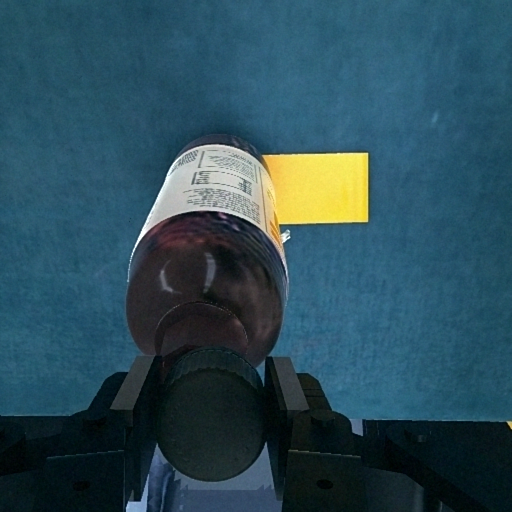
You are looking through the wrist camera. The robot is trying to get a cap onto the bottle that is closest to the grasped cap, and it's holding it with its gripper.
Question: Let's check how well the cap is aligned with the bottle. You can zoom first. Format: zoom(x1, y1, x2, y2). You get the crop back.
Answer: zoom(100, 290, 280, 470)
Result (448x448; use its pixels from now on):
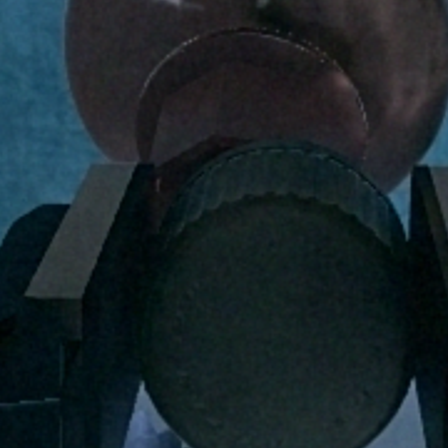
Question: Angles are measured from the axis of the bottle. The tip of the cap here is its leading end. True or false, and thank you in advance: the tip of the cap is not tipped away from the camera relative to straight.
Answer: False
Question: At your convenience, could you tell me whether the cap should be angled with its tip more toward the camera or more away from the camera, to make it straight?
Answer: Toward
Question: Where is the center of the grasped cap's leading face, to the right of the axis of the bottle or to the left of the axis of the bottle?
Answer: Right
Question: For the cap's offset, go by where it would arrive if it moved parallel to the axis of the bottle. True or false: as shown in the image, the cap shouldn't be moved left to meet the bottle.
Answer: False
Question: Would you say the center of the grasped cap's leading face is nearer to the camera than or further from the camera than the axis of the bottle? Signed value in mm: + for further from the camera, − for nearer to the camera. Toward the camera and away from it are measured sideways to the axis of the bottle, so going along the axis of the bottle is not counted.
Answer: 1.9
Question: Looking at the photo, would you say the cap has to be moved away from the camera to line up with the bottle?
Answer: No
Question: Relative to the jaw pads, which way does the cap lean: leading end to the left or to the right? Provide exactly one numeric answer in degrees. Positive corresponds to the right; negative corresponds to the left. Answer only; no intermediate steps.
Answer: 0
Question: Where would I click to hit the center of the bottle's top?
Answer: [239, 223]
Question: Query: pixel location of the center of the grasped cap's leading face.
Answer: [282, 269]
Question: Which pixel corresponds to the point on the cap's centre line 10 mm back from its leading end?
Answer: [280, 304]
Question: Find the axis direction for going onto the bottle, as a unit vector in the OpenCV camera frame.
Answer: [-0.03, -0.41, 0.91]
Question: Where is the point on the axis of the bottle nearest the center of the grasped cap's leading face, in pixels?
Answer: [235, 253]
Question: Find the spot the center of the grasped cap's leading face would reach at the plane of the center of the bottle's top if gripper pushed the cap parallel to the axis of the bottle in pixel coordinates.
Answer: [284, 239]
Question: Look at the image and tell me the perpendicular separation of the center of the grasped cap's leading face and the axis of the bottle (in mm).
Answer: 5.8
